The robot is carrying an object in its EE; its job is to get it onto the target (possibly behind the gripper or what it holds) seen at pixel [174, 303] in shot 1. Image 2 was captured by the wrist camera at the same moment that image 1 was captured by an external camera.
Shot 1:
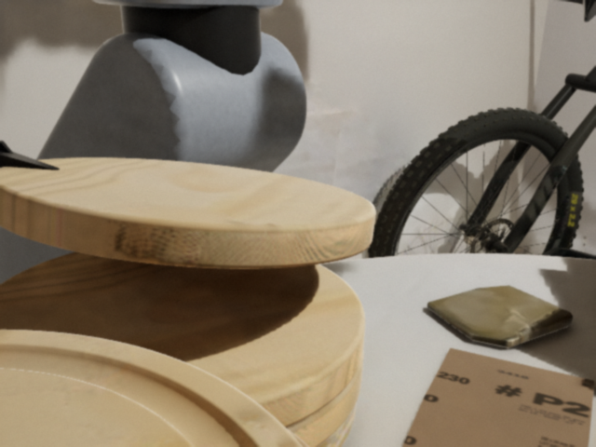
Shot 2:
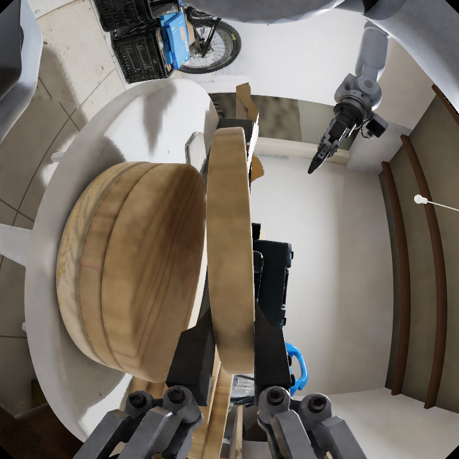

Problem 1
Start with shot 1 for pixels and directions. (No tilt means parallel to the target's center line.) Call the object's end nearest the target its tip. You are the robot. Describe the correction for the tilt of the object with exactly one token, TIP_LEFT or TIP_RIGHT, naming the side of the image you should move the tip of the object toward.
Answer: TIP_RIGHT

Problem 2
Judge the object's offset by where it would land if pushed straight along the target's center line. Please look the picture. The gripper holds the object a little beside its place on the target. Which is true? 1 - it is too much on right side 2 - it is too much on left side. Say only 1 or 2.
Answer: 1

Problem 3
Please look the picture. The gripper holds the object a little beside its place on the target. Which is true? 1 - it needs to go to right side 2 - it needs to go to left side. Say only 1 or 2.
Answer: 2

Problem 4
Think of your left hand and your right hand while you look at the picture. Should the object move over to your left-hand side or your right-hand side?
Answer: It should move over to the left-hand side.

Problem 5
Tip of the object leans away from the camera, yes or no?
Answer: No

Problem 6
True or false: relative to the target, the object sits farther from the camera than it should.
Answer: True
